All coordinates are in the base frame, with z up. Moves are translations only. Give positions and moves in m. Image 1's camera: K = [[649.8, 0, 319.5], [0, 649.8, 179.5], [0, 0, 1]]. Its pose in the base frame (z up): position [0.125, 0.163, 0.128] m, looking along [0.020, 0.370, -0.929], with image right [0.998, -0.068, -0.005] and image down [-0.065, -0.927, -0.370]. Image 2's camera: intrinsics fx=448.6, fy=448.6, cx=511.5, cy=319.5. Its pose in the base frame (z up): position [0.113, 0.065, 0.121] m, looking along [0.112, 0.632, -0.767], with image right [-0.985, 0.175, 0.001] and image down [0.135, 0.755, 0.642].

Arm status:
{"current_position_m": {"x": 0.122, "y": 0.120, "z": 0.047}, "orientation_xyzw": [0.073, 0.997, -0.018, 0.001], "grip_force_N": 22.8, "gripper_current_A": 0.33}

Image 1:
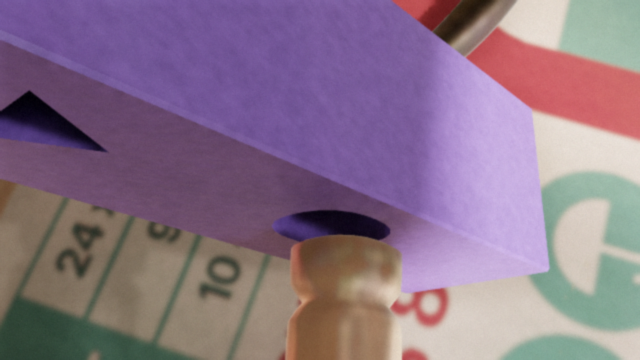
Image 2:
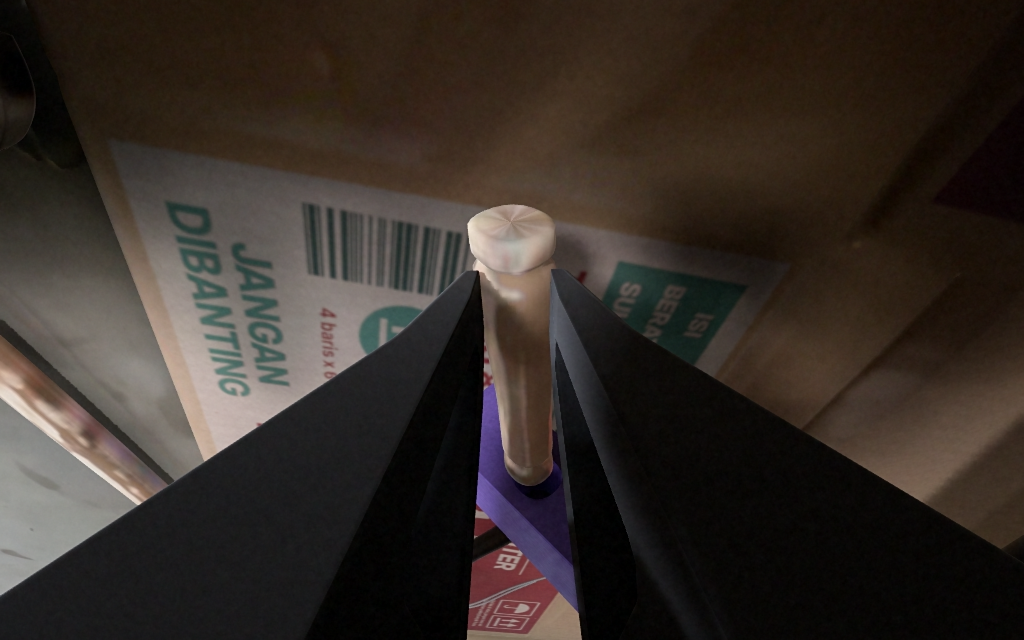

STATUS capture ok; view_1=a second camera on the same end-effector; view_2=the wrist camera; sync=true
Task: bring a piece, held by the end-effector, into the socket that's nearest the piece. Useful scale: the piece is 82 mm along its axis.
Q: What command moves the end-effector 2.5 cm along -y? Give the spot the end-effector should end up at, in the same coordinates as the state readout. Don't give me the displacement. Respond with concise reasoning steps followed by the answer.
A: Now at {"x": 0.122, "y": 0.120, "z": 0.047}
Move by {"x": 0.000, "y": -0.025, "z": 0.000}
x: 0.122 + 0.000 = 0.122
y: 0.120 - 0.025 = 0.095
z: 0.047 + 0.000 = 0.047
Answer: {"x": 0.122, "y": 0.095, "z": 0.047}
